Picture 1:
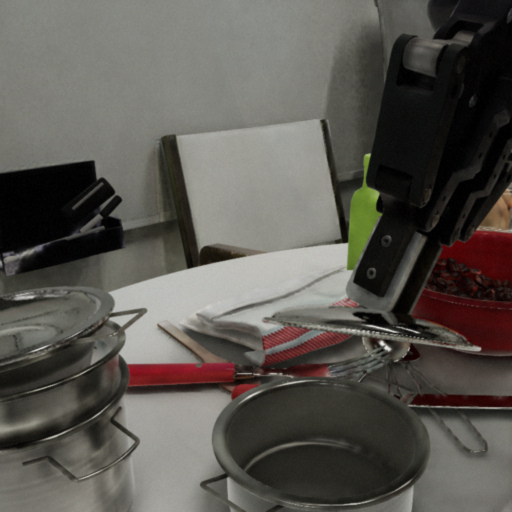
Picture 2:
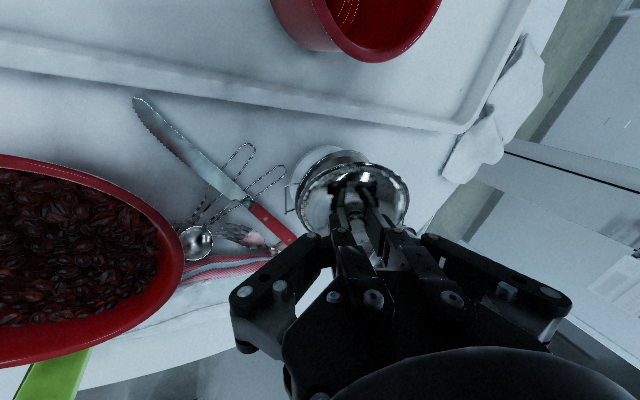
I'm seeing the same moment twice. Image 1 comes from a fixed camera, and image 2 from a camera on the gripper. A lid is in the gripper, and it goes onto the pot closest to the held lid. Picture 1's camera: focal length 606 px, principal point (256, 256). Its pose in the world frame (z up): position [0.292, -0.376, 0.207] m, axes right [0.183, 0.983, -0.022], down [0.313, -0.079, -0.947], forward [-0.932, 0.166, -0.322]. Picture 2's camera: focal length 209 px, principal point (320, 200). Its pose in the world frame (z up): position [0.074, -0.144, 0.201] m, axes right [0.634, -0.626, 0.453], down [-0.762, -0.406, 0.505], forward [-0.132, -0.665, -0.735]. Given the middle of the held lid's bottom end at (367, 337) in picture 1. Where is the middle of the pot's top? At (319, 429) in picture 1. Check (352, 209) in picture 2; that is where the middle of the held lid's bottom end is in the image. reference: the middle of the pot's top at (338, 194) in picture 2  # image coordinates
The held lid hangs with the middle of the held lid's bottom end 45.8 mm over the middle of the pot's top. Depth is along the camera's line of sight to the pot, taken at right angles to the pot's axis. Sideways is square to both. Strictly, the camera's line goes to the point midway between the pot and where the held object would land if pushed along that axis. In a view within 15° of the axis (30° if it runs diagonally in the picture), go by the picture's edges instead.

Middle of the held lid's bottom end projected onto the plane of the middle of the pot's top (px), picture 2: (327, 185)
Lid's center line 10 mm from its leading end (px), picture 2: (354, 217)
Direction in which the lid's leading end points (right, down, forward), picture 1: [-0.14, 0.98, -0.11]
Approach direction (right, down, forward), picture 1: [0.02, 0.95, 0.32]
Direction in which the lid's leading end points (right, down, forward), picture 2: [-0.01, -0.65, 0.76]

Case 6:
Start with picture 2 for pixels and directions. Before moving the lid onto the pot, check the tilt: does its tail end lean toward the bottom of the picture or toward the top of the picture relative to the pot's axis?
Down

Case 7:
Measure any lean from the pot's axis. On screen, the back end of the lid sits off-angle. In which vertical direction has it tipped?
Down

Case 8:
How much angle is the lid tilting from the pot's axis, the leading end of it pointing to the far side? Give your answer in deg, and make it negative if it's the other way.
13
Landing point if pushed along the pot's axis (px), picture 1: (363, 425)
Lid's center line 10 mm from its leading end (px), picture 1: (369, 314)
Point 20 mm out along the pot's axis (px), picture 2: (348, 204)
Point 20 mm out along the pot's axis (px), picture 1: (319, 392)

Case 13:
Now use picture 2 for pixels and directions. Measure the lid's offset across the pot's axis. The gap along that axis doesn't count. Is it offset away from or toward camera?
Toward

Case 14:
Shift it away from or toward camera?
Away

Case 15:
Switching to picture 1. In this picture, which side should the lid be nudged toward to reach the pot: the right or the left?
It should be nudged toward the left.

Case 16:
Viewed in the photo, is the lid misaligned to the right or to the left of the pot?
Right

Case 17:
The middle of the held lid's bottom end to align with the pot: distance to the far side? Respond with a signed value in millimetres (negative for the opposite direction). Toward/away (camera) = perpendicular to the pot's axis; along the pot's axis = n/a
-5.8

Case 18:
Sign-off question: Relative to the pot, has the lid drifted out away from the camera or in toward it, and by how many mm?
Out away from the camera, 5.8 mm
